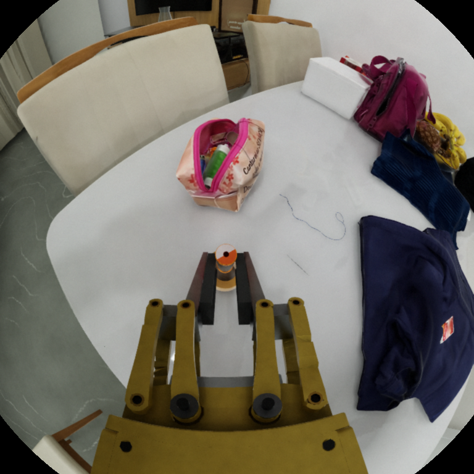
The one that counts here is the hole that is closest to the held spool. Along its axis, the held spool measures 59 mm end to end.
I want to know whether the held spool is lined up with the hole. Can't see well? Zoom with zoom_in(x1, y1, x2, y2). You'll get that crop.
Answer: zoom_in(170, 210, 270, 310)
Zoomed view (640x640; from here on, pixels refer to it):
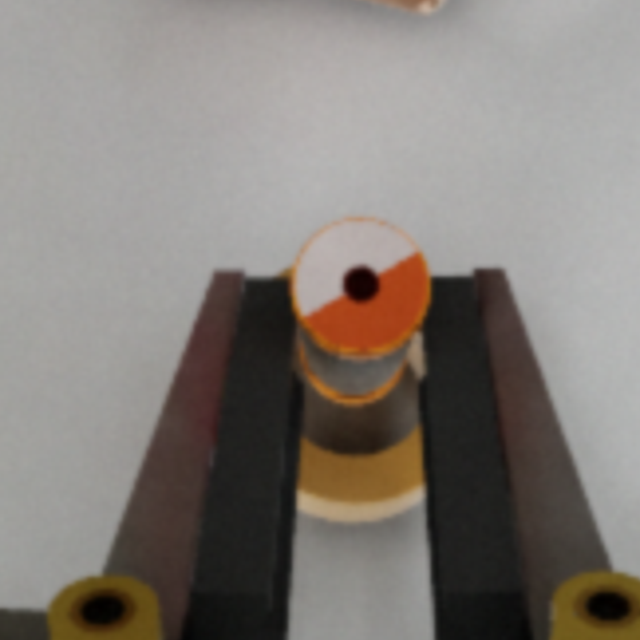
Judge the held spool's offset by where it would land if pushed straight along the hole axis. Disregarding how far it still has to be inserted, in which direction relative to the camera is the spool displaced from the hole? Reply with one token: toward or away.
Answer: away
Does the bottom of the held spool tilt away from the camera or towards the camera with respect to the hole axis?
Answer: Away
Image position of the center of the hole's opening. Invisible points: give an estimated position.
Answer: (352, 374)
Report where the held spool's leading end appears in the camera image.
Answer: (353, 352)
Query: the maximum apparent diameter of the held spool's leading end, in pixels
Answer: 104
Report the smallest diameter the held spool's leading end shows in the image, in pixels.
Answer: 102
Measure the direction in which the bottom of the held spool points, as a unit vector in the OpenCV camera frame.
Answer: [-0.07, 0.28, 0.96]
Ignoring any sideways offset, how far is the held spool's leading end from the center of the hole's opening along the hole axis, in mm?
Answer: Can't tell exactly from nearly end-on: roughly 0 to 21 mm. A look from the side would help.
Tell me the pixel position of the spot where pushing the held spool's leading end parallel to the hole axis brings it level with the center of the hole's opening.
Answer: (353, 359)
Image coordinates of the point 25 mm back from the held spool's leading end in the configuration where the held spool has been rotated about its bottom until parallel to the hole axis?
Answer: (358, 307)
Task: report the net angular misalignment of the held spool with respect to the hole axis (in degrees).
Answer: 7
